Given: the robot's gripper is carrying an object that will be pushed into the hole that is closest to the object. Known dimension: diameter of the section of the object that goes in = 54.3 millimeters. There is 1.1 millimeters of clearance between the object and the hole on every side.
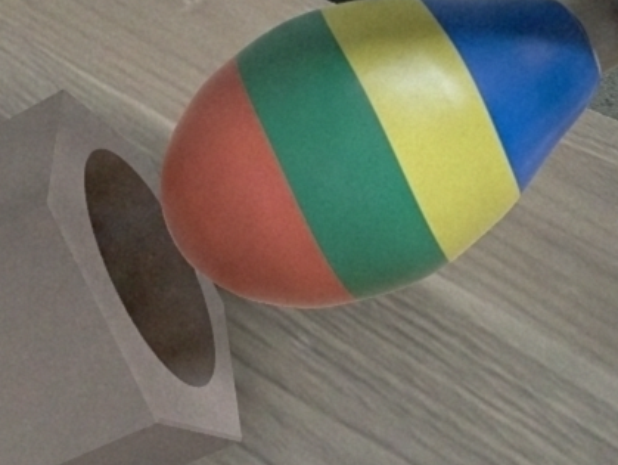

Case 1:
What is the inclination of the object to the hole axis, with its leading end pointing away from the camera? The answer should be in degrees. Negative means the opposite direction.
-1

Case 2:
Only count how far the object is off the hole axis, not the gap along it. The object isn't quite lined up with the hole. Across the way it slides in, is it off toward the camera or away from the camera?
toward

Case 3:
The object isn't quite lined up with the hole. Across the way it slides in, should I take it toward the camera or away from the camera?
away

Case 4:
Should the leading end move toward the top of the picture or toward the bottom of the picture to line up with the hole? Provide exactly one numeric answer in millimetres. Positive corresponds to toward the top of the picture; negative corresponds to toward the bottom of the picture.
-3.6
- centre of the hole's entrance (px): (153, 263)
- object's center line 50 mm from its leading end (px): (394, 126)
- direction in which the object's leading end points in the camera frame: [-0.87, 0.45, 0.22]
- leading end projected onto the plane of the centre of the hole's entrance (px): (136, 253)
